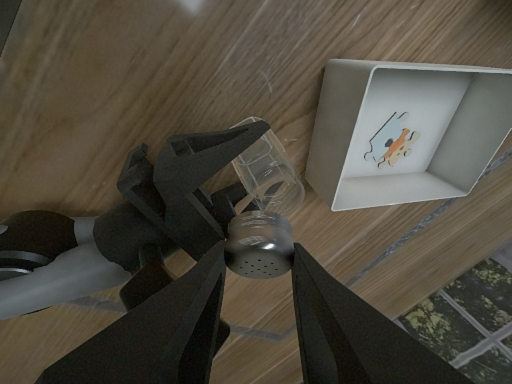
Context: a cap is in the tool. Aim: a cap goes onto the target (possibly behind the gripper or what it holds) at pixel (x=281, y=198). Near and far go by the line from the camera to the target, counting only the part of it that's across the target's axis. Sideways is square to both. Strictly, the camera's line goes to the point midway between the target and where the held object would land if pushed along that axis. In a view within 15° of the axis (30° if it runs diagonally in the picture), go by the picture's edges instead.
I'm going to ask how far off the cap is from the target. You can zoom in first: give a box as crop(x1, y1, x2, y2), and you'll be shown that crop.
crop(160, 130, 340, 310)
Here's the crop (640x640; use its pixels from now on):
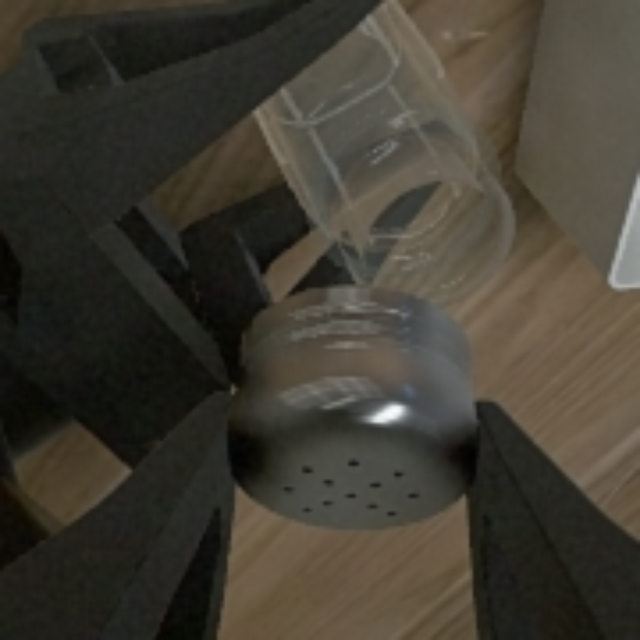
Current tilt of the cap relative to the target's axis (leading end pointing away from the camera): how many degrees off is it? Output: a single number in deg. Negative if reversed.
-7
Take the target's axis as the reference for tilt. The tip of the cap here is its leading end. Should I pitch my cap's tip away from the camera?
Yes.
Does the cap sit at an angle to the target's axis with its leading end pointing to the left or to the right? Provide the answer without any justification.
Right
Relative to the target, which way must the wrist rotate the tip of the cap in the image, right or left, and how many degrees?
Left, 19 degrees
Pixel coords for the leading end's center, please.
(355, 356)
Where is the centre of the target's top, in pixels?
(433, 244)
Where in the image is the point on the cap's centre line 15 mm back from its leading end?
(352, 450)
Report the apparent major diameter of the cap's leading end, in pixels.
228
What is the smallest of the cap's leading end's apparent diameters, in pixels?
131
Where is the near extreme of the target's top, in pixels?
(405, 177)
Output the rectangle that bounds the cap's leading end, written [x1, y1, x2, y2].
[241, 284, 470, 415]
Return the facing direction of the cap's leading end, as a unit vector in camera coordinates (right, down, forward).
[0.04, -0.73, 0.69]
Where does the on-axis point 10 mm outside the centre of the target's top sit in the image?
(453, 278)
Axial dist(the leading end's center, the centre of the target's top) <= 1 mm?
No
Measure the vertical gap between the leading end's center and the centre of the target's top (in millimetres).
22.2
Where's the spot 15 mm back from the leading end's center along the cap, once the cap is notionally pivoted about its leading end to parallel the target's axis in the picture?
(384, 433)
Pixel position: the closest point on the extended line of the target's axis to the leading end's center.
(481, 327)
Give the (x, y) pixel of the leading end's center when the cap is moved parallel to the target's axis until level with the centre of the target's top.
(322, 267)
